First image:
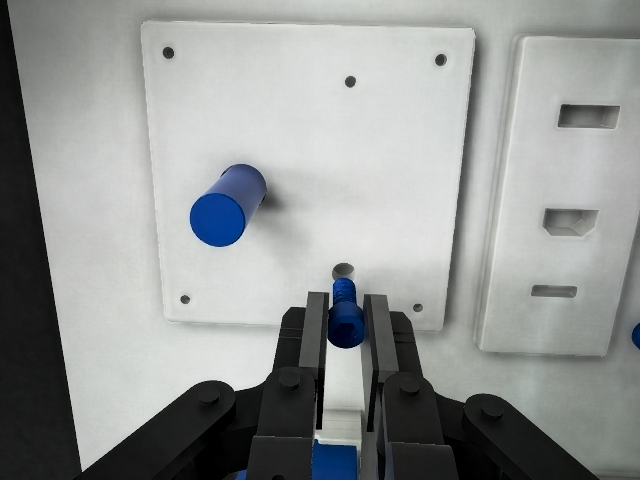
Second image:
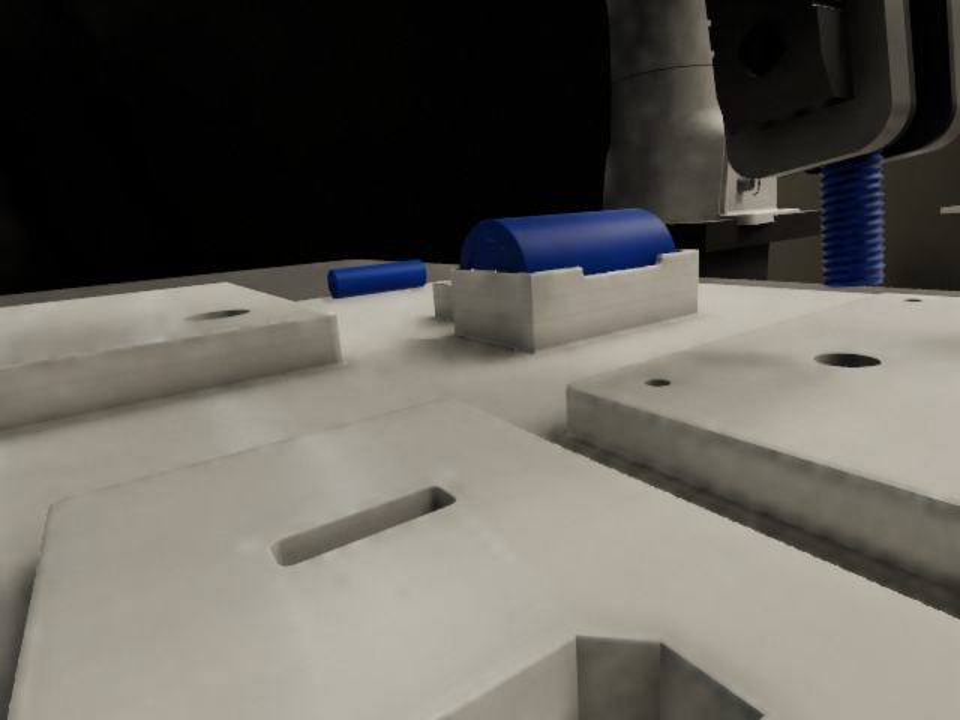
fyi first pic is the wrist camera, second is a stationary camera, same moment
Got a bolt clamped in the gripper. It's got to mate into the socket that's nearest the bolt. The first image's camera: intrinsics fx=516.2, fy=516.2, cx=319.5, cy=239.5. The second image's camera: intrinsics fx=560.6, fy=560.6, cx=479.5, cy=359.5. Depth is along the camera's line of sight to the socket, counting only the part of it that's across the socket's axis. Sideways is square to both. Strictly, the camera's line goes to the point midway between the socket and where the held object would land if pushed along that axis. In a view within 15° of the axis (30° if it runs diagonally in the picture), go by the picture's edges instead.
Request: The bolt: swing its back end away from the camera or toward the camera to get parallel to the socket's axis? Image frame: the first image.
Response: Toward

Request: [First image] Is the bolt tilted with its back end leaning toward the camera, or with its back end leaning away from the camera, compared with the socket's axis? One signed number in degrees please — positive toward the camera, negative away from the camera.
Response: -5.5
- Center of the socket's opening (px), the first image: (344, 273)
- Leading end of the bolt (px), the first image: (344, 286)
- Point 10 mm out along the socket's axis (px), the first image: (344, 284)
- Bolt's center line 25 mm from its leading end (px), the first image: (345, 326)
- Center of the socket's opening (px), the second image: (845, 359)
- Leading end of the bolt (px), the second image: (853, 284)
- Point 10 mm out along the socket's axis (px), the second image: (851, 296)
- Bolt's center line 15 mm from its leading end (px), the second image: (850, 183)
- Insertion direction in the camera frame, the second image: [0.07, 0.97, 0.24]
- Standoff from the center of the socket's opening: 12 mm
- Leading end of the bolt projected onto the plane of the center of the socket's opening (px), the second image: (846, 359)
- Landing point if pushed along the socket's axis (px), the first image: (343, 273)

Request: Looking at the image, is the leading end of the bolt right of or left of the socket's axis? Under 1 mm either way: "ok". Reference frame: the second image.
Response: ok

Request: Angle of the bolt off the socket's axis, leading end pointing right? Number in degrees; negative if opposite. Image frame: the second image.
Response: 5.4

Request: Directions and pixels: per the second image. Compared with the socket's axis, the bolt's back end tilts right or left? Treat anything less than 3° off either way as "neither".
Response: Left
